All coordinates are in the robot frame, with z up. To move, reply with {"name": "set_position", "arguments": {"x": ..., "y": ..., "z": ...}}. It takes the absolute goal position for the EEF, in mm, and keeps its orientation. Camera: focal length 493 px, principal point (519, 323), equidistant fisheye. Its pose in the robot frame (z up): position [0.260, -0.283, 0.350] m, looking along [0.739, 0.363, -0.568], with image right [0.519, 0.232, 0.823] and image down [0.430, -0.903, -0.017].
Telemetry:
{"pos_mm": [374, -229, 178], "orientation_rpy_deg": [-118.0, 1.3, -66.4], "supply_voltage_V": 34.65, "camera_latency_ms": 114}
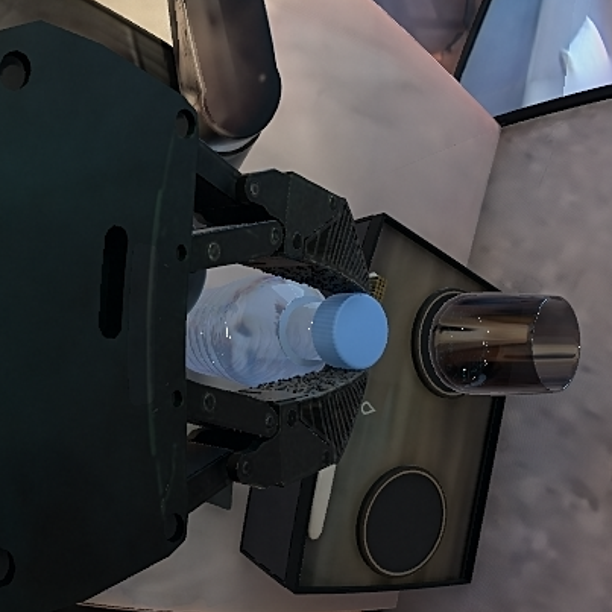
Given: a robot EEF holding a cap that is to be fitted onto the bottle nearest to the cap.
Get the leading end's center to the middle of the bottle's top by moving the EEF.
{"name": "set_position", "arguments": {"x": 374, "y": -229, "z": 163}}
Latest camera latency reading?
114 ms
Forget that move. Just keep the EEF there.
{"name": "set_position", "arguments": {"x": 374, "y": -229, "z": 178}}
